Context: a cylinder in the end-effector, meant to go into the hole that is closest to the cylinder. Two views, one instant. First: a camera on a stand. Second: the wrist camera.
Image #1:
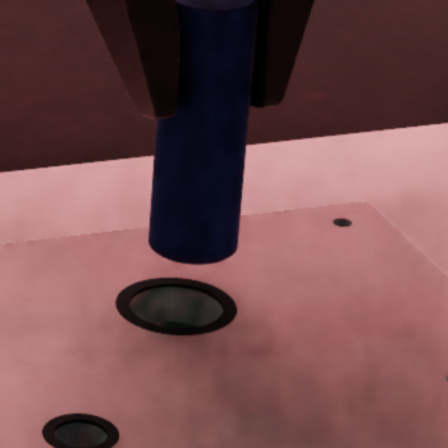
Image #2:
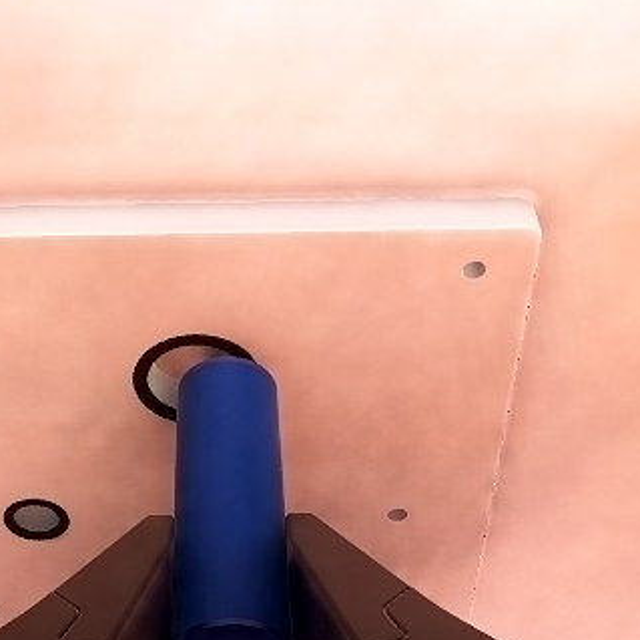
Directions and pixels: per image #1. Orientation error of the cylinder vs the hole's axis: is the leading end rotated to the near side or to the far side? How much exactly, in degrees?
Near side, 1°
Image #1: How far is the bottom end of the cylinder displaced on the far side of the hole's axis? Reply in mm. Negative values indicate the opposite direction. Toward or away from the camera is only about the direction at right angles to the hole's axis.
8.0
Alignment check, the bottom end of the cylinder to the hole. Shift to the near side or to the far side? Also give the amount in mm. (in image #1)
Near side, 8.0 mm
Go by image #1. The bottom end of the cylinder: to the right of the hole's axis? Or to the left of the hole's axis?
Right
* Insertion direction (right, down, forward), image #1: [-0.02, 0.89, 0.46]
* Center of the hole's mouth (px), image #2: [196, 381]
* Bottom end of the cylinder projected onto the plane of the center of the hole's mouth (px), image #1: [189, 286]
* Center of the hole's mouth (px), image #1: [176, 305]
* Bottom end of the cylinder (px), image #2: [227, 390]
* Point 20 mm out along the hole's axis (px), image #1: [183, 207]
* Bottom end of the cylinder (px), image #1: [192, 245]
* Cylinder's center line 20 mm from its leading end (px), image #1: [200, 146]
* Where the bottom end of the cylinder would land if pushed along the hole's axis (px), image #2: [226, 354]
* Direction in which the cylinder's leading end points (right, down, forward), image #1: [-0.02, 0.89, 0.45]
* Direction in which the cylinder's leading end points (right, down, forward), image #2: [0.00, -0.62, 0.78]
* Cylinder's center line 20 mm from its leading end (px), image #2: [229, 486]
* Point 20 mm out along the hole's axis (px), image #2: [195, 472]
